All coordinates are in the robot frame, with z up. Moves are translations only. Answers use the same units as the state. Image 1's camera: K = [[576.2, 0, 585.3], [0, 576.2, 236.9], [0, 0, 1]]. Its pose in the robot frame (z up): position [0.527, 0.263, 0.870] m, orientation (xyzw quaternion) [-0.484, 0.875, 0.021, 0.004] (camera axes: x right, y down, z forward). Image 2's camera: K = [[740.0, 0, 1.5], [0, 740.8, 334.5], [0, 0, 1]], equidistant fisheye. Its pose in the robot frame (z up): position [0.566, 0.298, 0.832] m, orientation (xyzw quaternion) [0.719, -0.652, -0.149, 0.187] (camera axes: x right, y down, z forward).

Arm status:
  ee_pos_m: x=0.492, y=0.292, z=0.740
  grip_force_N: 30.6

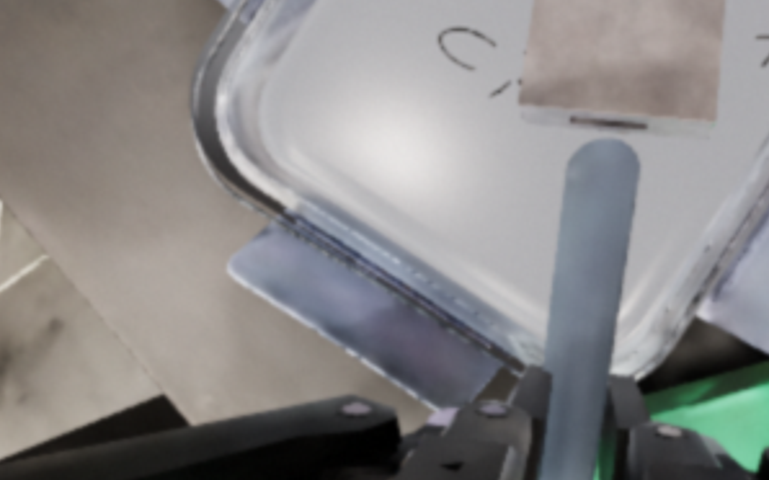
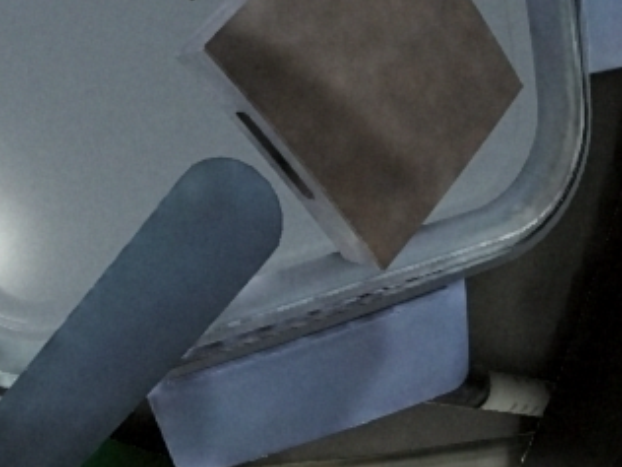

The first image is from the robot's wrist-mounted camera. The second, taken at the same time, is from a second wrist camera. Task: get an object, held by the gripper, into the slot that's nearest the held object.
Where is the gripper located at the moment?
x=0.492, y=0.292, z=0.740
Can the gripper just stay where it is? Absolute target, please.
x=0.492, y=0.292, z=0.740
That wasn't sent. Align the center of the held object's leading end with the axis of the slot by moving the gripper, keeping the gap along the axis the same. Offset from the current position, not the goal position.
x=0.000, y=0.000, z=0.000
